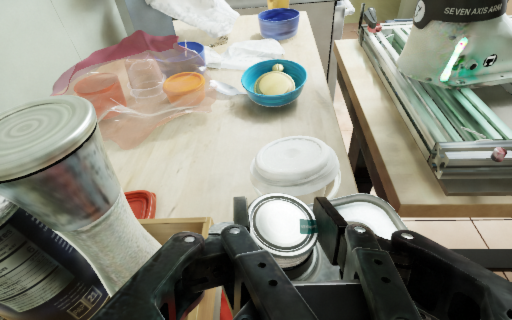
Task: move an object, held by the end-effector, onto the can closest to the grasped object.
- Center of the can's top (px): [282, 241]
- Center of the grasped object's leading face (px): [277, 233]
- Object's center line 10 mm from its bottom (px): [281, 224]
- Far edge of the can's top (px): [281, 215]
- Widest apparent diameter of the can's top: 62 px
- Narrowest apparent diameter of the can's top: 55 px
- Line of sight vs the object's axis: 33°
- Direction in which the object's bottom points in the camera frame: [-0.14, 0.71, 0.69]
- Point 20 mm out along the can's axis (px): [282, 222]
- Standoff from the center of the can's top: 10 mm
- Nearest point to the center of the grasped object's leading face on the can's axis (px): [282, 233]
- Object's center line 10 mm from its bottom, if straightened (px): [277, 224]
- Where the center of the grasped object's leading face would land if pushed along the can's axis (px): [278, 242]

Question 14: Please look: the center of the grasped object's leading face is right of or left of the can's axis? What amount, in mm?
Left, 3 mm

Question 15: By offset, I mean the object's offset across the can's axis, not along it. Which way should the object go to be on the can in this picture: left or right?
right

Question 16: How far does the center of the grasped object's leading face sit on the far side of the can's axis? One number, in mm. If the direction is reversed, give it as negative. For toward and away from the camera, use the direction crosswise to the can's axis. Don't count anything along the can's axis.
-1

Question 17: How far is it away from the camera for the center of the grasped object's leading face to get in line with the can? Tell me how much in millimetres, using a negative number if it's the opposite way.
1

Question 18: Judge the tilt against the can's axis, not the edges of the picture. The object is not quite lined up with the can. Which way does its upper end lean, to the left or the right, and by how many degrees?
To the right, 12°
